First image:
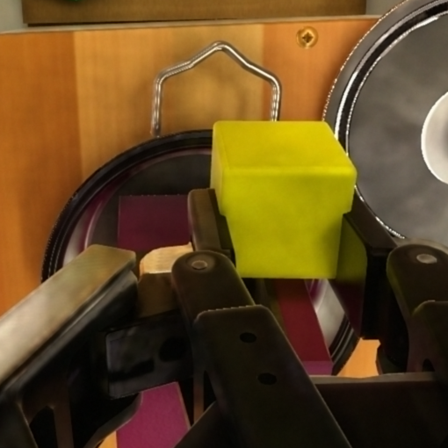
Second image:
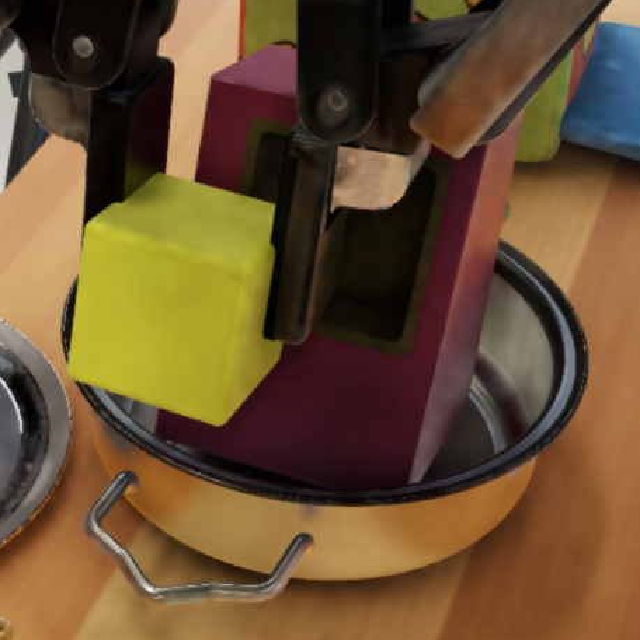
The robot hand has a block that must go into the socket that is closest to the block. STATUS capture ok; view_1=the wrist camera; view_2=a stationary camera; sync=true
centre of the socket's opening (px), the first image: [204, 294]
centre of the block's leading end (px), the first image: [269, 247]
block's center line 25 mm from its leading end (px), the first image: [278, 158]
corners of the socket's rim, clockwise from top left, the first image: [141, 255], [257, 253], [278, 339], [142, 341]
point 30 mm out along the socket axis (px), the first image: [208, 194]
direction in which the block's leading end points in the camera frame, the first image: [0.01, 0.90, 0.45]
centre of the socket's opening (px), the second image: [331, 237]
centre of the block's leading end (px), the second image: [217, 265]
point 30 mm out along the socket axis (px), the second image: [280, 285]
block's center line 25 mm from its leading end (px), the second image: [162, 317]
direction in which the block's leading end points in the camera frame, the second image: [0.44, -0.42, 0.80]
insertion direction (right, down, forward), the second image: [0.42, -0.35, 0.84]
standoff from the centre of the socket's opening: 9.1 mm
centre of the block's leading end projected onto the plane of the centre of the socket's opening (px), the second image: [234, 252]
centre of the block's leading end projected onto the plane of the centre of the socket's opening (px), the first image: [266, 275]
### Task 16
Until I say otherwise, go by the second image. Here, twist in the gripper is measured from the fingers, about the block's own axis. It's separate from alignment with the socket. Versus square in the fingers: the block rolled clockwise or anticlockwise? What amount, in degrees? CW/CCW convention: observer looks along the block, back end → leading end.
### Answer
clockwise, 1°
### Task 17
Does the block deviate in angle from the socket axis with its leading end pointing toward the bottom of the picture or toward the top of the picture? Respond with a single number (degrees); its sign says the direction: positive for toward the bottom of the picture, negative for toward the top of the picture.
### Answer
-5
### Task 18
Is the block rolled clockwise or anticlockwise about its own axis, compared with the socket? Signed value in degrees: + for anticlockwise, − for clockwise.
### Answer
-1
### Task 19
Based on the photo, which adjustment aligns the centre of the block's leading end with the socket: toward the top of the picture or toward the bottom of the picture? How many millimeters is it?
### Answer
up, 4.9 mm
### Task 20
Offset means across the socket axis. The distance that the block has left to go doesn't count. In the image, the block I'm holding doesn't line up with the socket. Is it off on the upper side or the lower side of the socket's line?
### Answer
lower
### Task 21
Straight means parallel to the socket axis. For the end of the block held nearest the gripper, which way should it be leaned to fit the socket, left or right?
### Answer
right
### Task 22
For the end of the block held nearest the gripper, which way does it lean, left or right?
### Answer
left
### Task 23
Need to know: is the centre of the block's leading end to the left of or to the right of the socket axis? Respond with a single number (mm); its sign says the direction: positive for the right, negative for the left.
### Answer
-17.7
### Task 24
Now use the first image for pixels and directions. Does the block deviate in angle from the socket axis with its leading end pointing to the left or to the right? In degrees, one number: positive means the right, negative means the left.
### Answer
0
